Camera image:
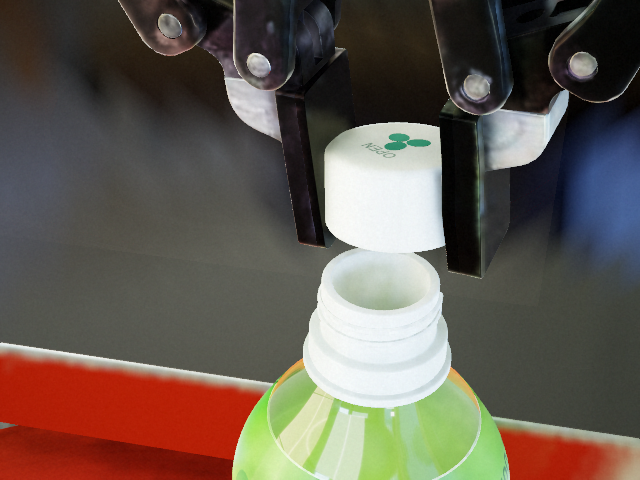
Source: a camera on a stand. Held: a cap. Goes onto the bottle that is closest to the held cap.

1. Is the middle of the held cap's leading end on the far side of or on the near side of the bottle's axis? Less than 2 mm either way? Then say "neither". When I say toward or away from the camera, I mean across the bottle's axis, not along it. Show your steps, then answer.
Leading end at (397, 223), bottle at (380, 279)
Gap along the axis ≈ 10.9 mm
Pushed straight on, it lands at (394, 265)
Its miss has a component of 14.1 px to the far side
Scale that way ≈ 2.8 px/mm
Offset = 14.1 / 2.8 = 5.0 mm
So: Far side
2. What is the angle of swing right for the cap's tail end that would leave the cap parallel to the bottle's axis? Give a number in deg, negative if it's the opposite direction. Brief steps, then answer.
Leading end at (397, 223)
10 mm back along its center line: (397, 179)
If it were straight, that would be at (399, 182)
The difference has a component of 2.1 px left
At about 4.93 px/mm, that's 2.1 / 4.93 = 0.4 mm
Its tail end leans asin(0.4 / 10) = 2° that way, so its leading end points right
So: 2
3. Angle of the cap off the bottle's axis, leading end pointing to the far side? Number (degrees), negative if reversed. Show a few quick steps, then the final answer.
If it were straight, the cap would be seen about 56° from end-on
It's seen about 65° from end-on
Its tail end leans 65 - 56 = 9° to the far side, so its leading end points to the near side
So: -9
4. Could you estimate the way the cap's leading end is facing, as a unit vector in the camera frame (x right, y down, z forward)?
[0.02, 0.90, 0.43]
